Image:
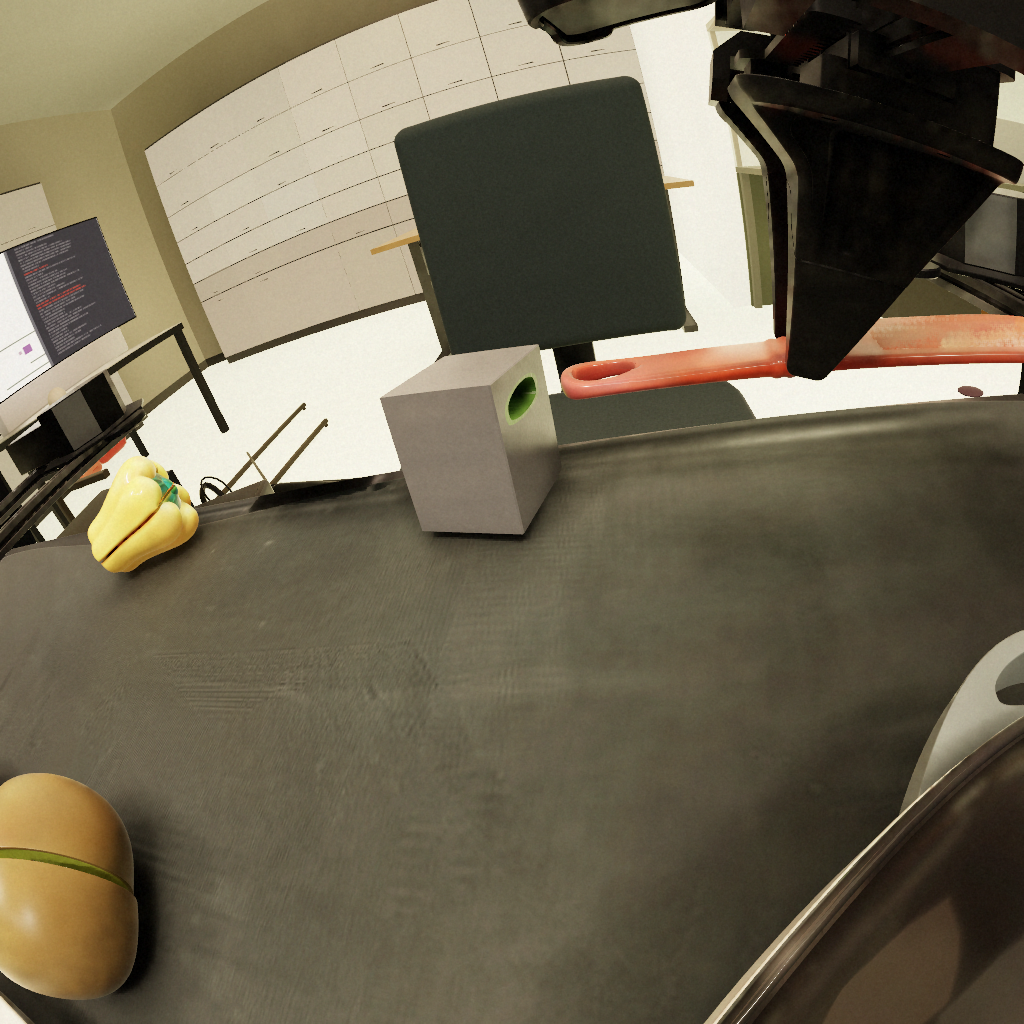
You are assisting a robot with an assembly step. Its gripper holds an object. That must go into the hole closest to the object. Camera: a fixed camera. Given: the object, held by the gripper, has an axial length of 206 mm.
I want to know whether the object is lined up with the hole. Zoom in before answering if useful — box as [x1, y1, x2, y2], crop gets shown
[420, 200, 840, 620]
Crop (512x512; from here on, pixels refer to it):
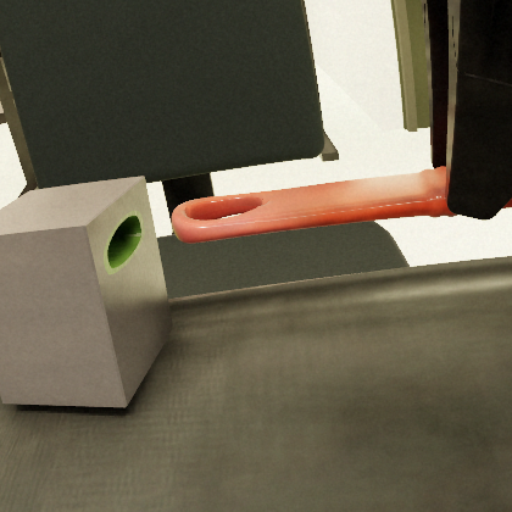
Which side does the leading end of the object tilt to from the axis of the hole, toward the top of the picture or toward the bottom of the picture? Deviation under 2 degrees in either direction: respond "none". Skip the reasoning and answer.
Down
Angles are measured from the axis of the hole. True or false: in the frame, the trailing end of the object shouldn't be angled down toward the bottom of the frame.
False
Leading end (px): (173, 223)
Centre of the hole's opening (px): (125, 240)
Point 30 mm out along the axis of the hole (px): (234, 233)
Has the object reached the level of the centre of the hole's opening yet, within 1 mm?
No
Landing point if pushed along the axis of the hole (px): (121, 227)
